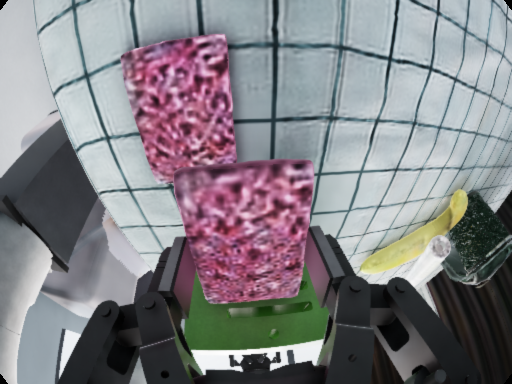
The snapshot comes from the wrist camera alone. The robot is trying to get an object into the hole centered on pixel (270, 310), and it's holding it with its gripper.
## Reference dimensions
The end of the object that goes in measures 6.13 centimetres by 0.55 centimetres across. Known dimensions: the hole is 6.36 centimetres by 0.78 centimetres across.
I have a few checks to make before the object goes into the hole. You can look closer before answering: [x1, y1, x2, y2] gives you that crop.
[100, 90, 380, 370]
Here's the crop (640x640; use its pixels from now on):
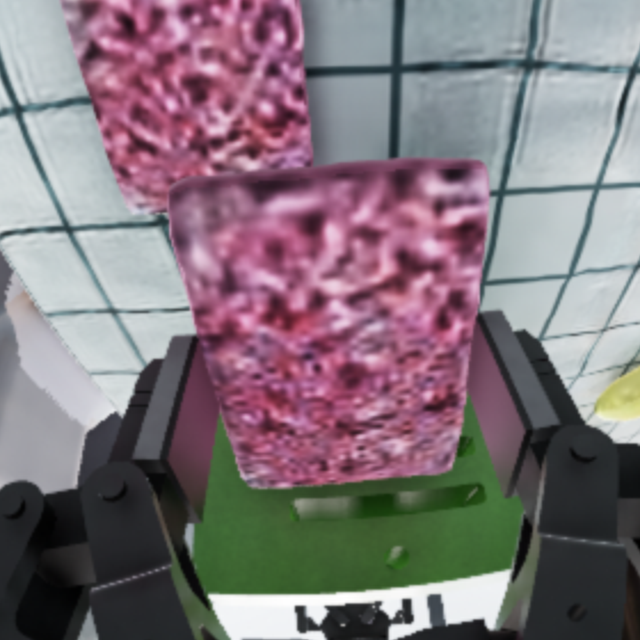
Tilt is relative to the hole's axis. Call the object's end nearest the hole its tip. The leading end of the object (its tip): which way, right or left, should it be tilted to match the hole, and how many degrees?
Left, 7°
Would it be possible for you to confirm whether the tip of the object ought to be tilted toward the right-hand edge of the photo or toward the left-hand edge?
It ought to be tilted toward the left-hand edge.
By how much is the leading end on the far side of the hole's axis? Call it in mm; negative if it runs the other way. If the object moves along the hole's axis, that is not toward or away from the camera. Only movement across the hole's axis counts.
+0.4
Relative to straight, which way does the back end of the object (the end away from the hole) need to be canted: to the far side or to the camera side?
Camera side
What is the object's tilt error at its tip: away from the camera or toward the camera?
The tip is off by 14° toward the camera.
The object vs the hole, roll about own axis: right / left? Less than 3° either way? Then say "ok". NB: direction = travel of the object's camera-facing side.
ok
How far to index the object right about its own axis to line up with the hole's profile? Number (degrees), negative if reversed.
+1
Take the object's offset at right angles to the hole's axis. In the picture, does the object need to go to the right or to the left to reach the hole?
It needs to go to the right.
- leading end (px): [350, 478]
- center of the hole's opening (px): [389, 504]
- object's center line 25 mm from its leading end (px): [346, 425]
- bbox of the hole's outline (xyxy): [289, 484, 484, 521]
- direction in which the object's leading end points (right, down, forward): [0.03, 0.89, 0.46]
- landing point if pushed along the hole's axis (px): [348, 494]
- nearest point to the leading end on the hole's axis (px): [395, 489]
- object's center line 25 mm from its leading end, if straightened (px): [353, 447]
